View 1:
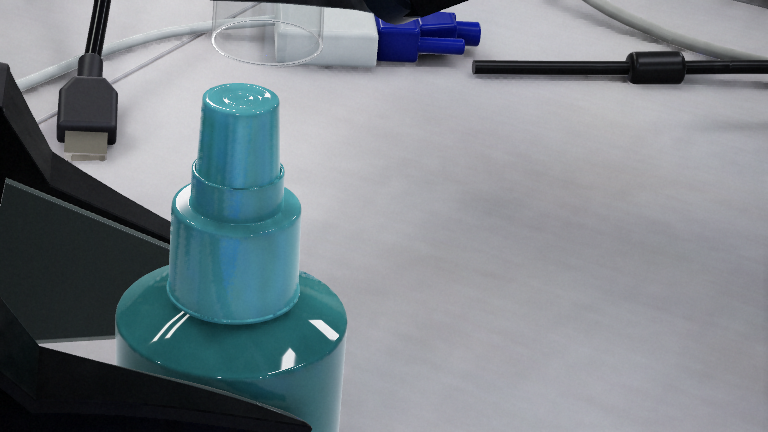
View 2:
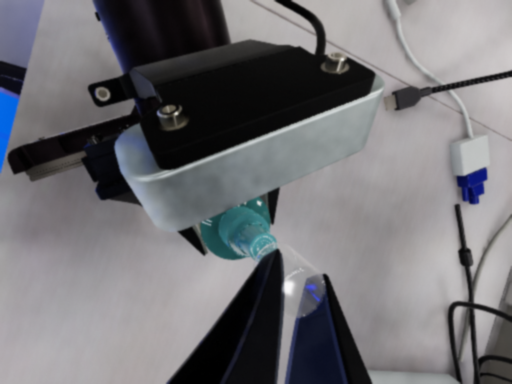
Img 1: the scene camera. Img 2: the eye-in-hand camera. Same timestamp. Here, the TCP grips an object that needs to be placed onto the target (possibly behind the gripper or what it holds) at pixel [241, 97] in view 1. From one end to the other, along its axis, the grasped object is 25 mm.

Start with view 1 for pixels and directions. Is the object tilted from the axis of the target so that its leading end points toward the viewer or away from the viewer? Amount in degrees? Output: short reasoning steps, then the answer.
If it were straight, the object would be seen about 67° from end-on
It's seen about 66° from end-on
Its tail end leans 67 - 66 = 1° toward the viewer, so its leading end points away from the viewer
Answer: away, 1°
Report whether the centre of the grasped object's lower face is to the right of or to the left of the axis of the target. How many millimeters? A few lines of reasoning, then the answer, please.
Leading end at x=267, y=43, target at x=241, y=97
Gap along the axis ≈ 11.0 mm
Pushed straight on, it lands at x=264, y=97
Its miss has a component of 23.3 px to the right
Scale that way ≈ 5.37 px/mm
Offset = 23.3 / 5.37 = 4.3 mm
Answer: right, 4.3 mm
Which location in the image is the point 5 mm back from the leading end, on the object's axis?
x=268, y=18
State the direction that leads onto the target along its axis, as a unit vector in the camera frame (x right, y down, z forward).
[-0.08, 0.87, 0.48]
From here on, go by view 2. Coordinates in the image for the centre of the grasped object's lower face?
x=275, y=265
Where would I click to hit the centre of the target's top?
x=264, y=248
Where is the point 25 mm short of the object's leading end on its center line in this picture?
x=302, y=292
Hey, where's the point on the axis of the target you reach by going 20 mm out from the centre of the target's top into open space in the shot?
x=281, y=263
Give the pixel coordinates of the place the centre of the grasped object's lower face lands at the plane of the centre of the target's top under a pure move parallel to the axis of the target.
x=266, y=256
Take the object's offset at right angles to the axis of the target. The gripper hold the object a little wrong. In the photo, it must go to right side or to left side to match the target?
Left side
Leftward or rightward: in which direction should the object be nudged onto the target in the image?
Leftward
